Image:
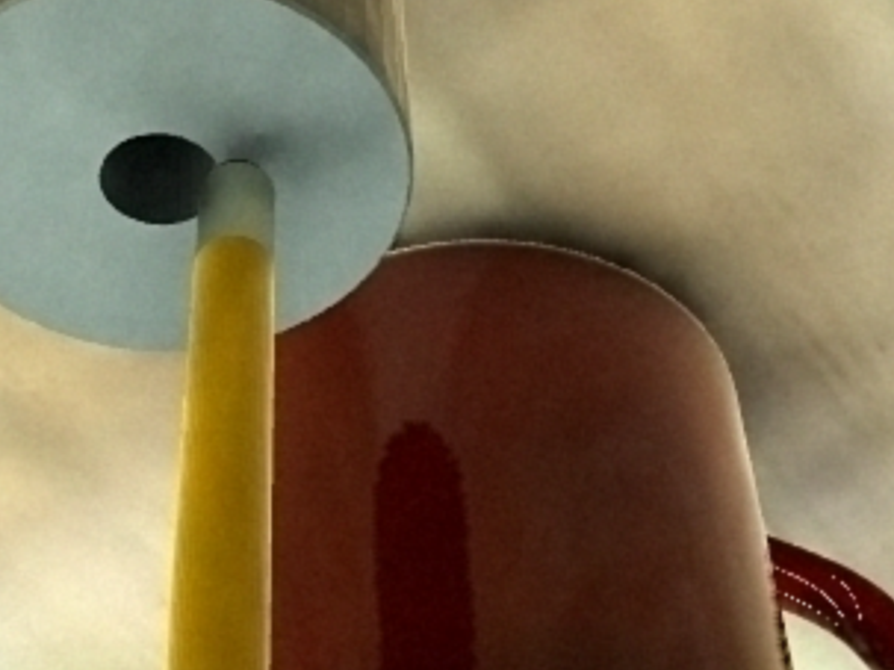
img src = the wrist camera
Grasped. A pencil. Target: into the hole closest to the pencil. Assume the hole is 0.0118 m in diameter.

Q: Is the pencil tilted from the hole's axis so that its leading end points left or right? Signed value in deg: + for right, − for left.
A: 1
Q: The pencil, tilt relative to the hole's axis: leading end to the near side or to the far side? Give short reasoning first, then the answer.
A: If it were straight, the pencil would be seen about 42° from end-on
It's seen about 30° from end-on
Its tail end leans 42 - 30 = 12° to the near side, so its leading end points to the far side
Answer: Far side
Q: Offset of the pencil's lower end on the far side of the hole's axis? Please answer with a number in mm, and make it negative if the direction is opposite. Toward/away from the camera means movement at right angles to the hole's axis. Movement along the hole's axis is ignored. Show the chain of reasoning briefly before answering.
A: Leading end at [237, 183], hole at [160, 180]
Gap along the axis ≈ 3.3 mm
Pushed straight in, it lands at [238, 160]
Its miss has a component of 22.5 px to the near side
Scale that way ≈ 7.8 px/mm
Offset = 22.5 / 7.8 = 2.9 mm
Answer: -2.9
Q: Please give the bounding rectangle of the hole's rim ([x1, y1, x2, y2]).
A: [98, 133, 221, 224]
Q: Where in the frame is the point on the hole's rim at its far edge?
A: [159, 224]
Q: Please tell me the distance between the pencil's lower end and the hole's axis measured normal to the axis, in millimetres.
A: 8.0
